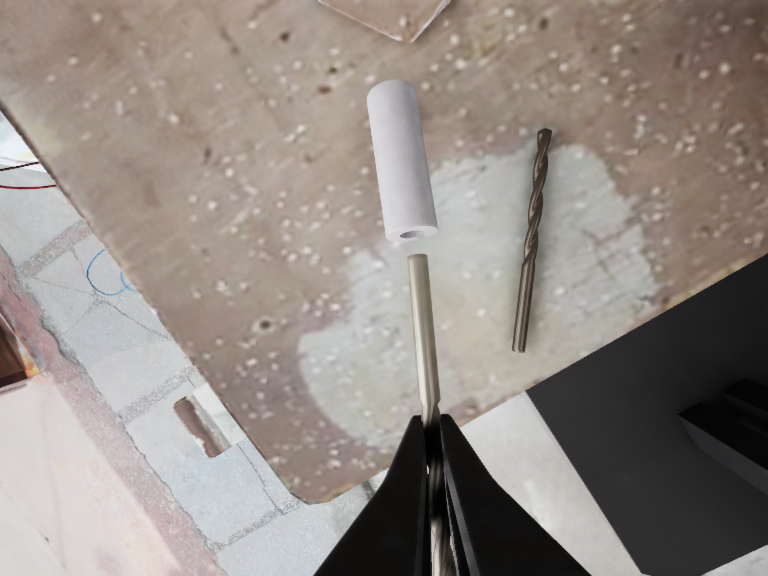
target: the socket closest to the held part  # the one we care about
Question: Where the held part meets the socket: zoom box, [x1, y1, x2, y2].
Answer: [350, 220, 490, 360]
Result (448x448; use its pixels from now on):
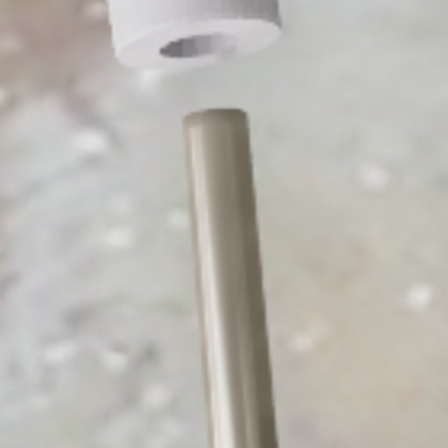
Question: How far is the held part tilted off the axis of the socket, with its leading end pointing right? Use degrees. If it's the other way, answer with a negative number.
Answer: 3
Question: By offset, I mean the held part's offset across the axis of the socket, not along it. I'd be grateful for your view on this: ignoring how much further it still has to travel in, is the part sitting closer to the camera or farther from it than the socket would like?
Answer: farther
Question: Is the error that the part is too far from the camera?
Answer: Yes
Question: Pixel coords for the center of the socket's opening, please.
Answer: (198, 46)
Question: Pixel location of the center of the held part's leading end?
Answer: (214, 116)
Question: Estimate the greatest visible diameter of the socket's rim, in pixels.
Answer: 80 px
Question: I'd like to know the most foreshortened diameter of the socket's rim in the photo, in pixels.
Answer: 21 px
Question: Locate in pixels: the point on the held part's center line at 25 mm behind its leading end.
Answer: (238, 385)
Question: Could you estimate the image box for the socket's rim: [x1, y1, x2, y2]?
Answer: [159, 33, 238, 58]
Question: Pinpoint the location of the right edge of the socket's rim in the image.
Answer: (239, 39)
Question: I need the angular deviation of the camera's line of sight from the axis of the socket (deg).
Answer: 75°
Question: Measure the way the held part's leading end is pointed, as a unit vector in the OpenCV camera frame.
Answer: [-0.07, -0.98, 0.17]
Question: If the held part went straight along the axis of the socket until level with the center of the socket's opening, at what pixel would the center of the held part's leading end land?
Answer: (205, 56)
